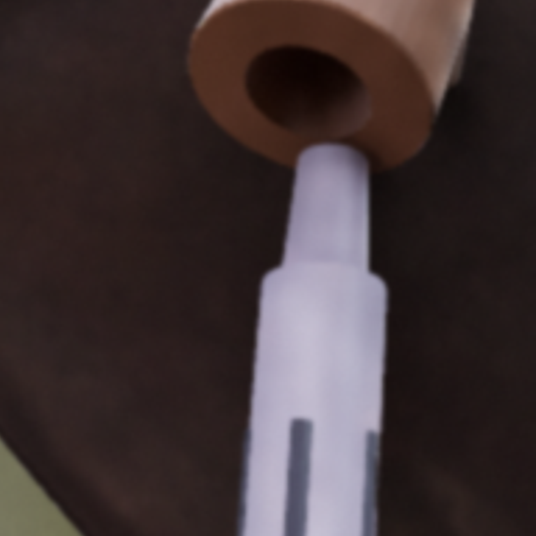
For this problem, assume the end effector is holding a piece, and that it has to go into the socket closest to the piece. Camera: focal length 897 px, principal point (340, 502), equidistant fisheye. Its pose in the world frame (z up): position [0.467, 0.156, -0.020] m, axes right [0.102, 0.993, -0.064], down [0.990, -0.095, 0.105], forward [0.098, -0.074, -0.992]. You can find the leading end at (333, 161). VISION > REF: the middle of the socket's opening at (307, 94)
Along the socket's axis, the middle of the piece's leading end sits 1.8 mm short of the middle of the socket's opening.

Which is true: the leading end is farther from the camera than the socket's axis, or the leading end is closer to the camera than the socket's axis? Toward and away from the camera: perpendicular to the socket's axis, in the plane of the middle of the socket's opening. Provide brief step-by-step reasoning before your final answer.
Leading end at (333, 161), socket at (307, 94)
Gap along the axis ≈ 1.8 mm
Pushed straight in, it lands at (336, 152)
Its miss has a component of 43.4 px farther from the camera
Scale that way ≈ 4.47 px/mm
Offset = 43.4 / 4.47 = 9.7 mm
=> farther
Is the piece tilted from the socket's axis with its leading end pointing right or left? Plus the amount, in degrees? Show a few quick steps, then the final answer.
Leading end at (333, 161)
30 mm back along its center line: (319, 356)
If it were straight, that would be at (266, 333)
The difference has a component of 59.2 px right
At about 7.6 px/mm, that's 59.2 / 7.6 = 7.8 mm
Its rear end leans asin(7.8 / 30) = 15° that way, so its leading end points left
=> 15° left
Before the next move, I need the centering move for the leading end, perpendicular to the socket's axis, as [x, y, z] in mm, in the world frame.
[-6.0, -2.7, 10.0]
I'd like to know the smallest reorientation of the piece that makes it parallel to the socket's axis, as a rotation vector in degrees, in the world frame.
[2, -10, -12]
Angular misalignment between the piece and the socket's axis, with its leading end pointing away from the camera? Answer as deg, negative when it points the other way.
-6
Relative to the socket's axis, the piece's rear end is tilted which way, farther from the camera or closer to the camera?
farther
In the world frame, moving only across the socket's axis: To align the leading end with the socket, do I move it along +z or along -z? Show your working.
Move right ≈ -7.1 mm, along [0.45, 0.87, -0.19]
Move farther from the camera ≈ -9.7 mm, along [0.29, -0.35, -0.89]
z: -7.1 × -0.19 + -9.7 × -0.89 = 10.0 mm
=> +z
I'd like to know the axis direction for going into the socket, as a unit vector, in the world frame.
[-0.84, 0.34, -0.41]
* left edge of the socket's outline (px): (245, 70)
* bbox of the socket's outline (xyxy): [244, 45, 371, 139]
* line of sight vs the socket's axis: 49°
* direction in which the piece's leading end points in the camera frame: [0.06, -0.99, 0.15]
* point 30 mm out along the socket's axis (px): (232, 267)
